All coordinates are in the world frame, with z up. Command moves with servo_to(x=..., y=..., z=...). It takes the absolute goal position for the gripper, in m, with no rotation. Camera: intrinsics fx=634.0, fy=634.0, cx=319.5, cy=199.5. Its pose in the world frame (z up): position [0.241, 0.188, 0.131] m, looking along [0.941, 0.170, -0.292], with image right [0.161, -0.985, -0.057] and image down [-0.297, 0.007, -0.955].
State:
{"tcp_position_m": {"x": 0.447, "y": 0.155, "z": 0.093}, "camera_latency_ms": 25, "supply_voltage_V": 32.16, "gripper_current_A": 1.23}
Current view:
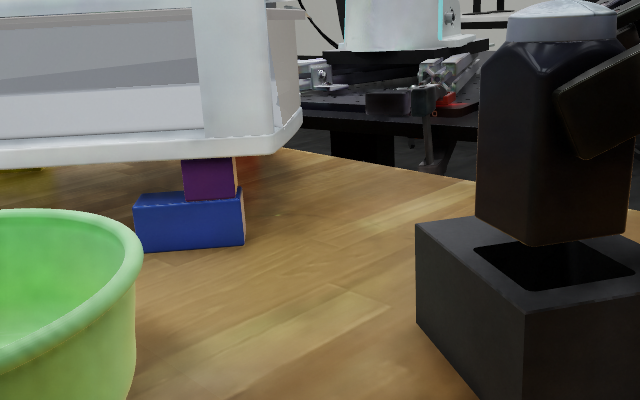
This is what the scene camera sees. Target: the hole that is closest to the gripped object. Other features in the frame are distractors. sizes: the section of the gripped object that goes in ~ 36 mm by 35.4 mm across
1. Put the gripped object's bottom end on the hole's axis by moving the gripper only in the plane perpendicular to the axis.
servo_to(x=0.447, y=0.153, z=0.093)
